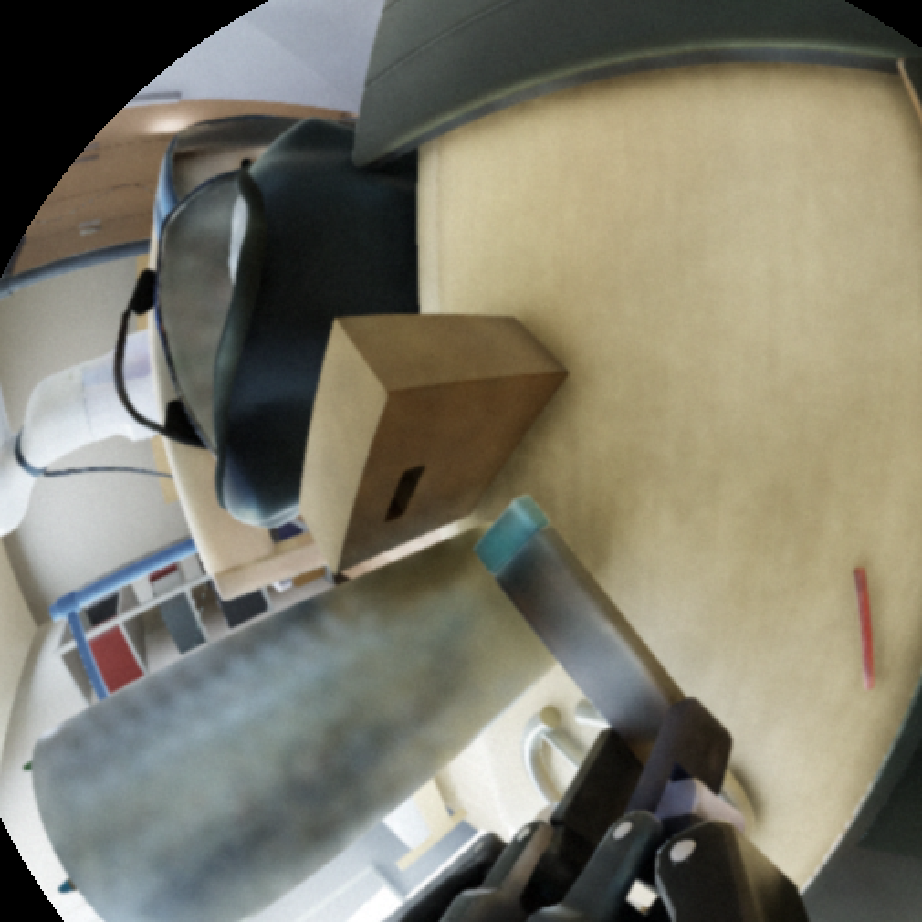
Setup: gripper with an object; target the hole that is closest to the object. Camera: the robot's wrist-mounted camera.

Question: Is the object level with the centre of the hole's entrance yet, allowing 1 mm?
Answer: No
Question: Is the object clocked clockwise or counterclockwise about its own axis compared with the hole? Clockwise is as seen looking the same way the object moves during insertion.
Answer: Clockwise
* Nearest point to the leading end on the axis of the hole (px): (451, 564)
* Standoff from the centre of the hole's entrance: 27.8 mm
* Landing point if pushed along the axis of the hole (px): (445, 452)
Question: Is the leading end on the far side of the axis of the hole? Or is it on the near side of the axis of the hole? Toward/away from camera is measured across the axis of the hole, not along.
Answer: Near side
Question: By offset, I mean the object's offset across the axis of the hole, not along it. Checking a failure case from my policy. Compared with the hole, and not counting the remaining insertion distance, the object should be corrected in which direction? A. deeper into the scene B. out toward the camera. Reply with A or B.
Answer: A
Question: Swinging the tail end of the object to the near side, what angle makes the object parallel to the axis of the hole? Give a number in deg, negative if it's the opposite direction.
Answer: 1
